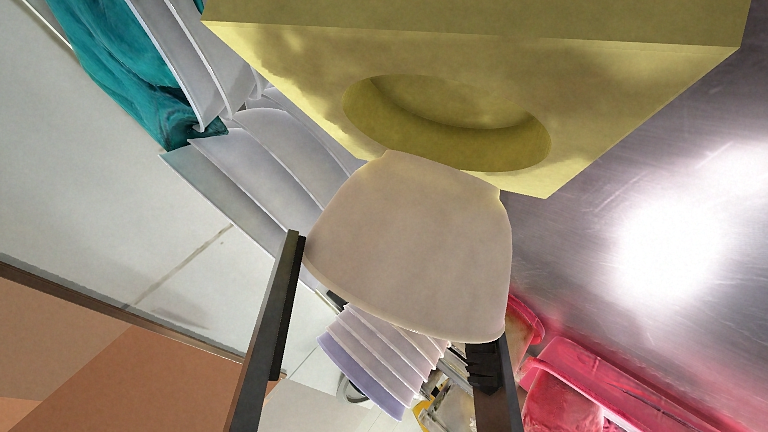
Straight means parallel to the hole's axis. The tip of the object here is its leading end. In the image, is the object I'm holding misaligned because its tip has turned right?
Yes
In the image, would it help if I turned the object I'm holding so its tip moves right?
No
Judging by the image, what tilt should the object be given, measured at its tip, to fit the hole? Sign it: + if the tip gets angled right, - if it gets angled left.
-5°
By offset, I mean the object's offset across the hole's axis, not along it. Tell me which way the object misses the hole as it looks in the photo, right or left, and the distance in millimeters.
Right, 5.1 millimeters
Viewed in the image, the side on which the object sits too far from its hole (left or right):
Right
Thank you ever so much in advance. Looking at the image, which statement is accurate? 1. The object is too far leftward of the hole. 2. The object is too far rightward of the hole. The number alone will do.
2
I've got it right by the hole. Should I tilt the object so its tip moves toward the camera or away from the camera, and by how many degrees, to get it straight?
Tip away from the camera, 10°
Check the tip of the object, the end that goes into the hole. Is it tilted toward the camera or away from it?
Toward the camera
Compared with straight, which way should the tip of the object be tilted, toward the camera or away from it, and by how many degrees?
Away from the camera, 10°
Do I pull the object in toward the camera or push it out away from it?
Pull it in toward the camera, 8.8 mm.
